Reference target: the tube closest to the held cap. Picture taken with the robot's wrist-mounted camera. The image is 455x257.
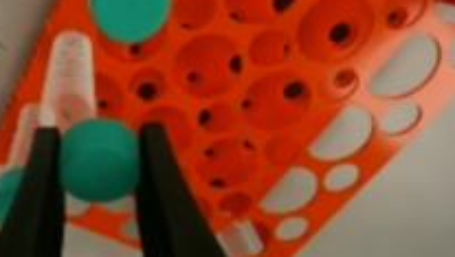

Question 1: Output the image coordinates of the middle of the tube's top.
[67, 117]
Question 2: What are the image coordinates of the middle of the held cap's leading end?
[98, 148]
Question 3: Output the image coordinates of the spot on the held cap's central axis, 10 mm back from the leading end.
[99, 175]
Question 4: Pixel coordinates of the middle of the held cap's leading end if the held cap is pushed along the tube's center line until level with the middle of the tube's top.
[96, 123]
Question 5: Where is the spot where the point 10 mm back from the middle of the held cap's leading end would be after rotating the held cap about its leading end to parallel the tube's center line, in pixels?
[99, 170]
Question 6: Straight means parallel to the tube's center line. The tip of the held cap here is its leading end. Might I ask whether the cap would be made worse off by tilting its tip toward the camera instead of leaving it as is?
Yes
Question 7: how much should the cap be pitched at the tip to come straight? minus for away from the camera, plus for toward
-10°
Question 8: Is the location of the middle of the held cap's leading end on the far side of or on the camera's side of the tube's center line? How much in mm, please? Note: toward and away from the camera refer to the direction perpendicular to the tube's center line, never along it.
2 mm to the far side
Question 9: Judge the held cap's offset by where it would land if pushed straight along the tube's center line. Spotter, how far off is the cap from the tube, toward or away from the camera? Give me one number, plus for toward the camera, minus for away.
-2 mm
